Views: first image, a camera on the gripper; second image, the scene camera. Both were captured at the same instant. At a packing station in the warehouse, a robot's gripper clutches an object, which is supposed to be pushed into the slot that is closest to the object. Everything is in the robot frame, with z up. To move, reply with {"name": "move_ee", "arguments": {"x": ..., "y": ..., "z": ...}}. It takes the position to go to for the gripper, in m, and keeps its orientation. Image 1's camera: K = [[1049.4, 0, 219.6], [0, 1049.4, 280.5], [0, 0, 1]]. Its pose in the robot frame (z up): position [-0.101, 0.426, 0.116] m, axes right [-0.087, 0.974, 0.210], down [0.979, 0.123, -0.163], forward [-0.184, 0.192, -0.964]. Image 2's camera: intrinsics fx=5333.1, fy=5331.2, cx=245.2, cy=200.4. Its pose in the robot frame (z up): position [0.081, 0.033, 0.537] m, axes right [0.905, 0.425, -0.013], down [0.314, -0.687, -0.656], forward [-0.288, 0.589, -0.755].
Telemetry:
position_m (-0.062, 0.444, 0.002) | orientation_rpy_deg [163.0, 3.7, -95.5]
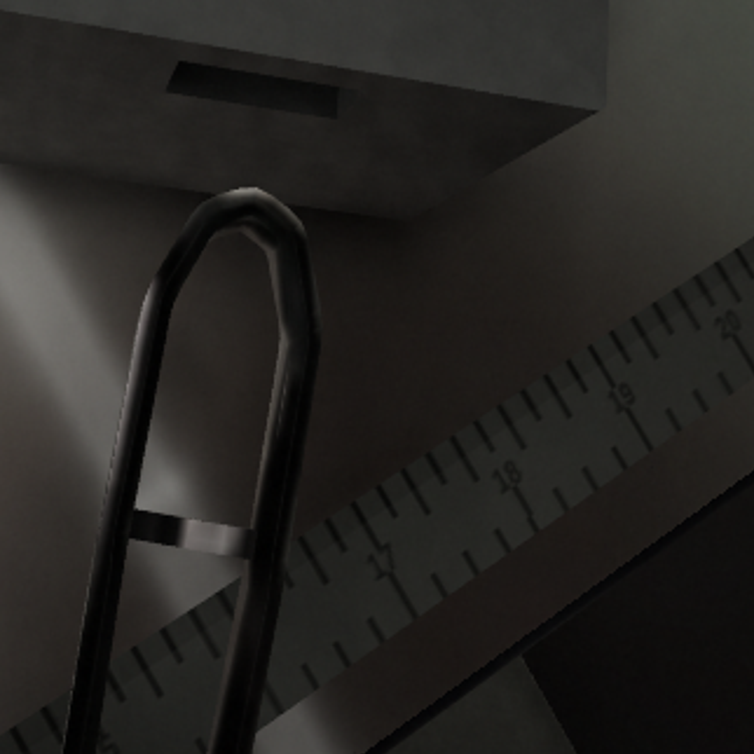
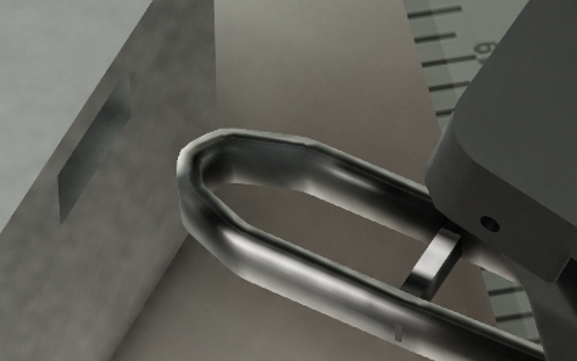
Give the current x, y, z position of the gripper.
(-0.062, 0.444, 0.002)

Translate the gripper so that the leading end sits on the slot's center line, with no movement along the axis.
{"name": "move_ee", "arguments": {"x": -0.062, "y": 0.445, "z": -0.001}}

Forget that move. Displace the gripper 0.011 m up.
{"name": "move_ee", "arguments": {"x": -0.062, "y": 0.444, "z": 0.013}}
